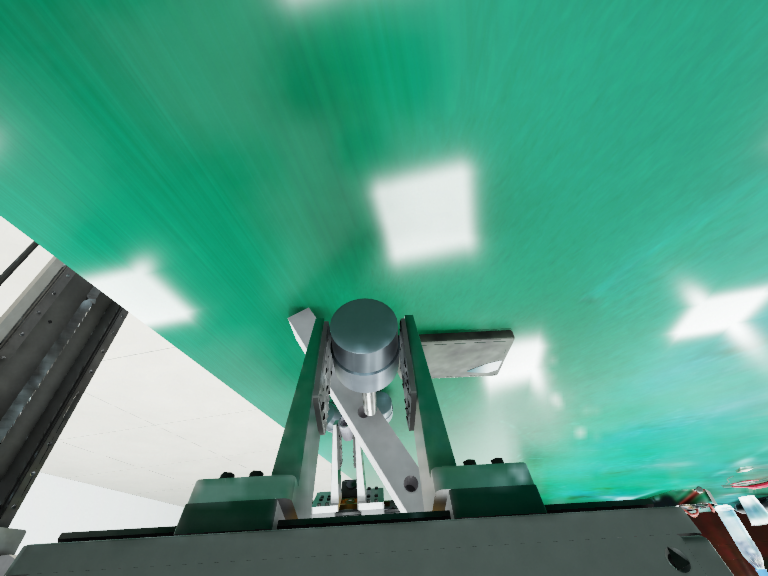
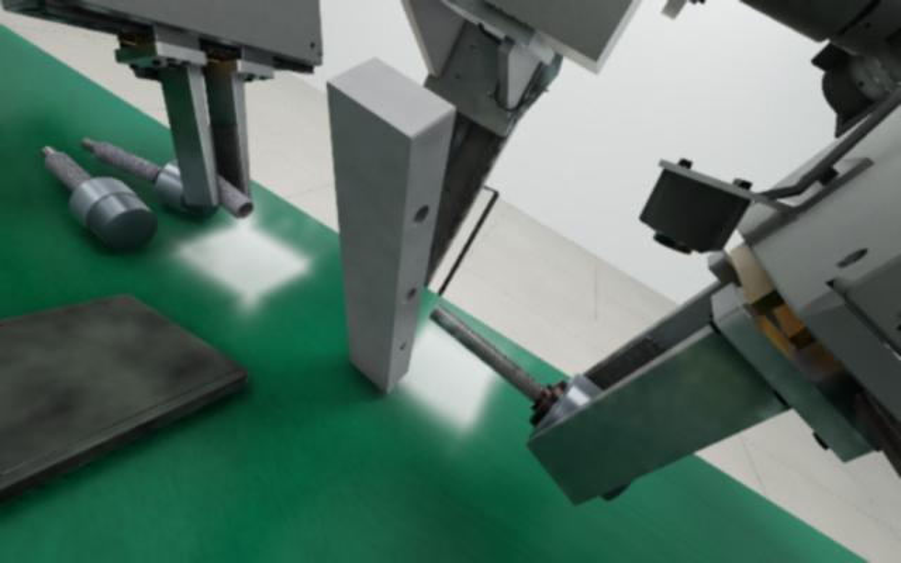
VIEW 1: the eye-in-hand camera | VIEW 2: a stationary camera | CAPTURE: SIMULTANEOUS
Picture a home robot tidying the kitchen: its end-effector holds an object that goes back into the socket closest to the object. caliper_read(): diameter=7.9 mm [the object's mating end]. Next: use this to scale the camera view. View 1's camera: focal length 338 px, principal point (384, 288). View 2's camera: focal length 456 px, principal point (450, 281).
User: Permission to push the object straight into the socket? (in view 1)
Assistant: No. Shift the object 4.2 mm to the left and 5.6 mm away from the viewer. Then slide it straight in.

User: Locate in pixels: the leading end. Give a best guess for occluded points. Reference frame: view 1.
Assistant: (370, 409)

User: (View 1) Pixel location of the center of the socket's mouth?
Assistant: (364, 411)

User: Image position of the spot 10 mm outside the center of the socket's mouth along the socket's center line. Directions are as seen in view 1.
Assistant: (363, 405)

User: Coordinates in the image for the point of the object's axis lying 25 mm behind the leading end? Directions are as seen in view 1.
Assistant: (369, 392)

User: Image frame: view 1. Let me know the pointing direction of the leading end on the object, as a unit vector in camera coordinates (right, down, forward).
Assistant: [0.00, 0.67, 0.75]

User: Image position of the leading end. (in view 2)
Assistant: (435, 311)

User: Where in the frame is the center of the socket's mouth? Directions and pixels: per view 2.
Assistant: (409, 296)

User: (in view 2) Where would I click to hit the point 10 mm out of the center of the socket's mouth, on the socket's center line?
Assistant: (427, 309)

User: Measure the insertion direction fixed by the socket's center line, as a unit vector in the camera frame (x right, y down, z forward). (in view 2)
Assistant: [-0.77, -0.58, 0.25]

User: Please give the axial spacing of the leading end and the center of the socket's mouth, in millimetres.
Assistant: 15.0 mm

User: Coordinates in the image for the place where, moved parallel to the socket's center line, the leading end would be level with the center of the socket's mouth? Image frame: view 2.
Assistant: (408, 289)

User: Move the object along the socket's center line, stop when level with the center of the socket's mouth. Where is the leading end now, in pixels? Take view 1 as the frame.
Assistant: (371, 418)
